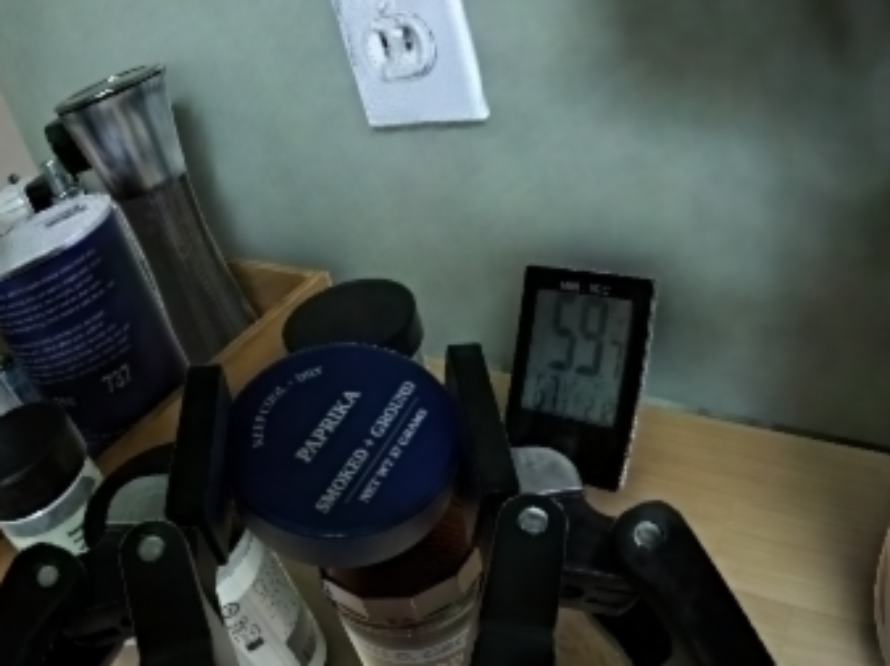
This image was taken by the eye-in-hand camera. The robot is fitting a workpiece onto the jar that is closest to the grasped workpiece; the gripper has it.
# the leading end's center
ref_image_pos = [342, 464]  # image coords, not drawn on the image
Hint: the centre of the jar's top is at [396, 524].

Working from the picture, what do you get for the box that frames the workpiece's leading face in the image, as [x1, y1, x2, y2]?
[229, 379, 456, 568]
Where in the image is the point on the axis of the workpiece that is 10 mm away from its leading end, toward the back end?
[339, 438]
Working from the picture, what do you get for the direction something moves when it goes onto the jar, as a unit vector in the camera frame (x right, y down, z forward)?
[0.31, 0.82, 0.48]
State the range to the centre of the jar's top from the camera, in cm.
15.9 cm
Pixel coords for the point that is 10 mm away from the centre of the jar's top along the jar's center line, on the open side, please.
[387, 498]
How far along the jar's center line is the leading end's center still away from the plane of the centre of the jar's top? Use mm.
24.3 mm
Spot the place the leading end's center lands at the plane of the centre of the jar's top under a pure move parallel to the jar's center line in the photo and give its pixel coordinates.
[368, 530]
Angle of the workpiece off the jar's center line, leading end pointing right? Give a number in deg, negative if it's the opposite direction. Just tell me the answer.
-8.8
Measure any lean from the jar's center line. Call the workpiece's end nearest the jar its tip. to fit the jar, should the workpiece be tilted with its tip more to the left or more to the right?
right
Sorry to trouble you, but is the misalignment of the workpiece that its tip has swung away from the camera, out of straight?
Yes
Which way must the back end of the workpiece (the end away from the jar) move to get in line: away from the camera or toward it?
Away from the camera
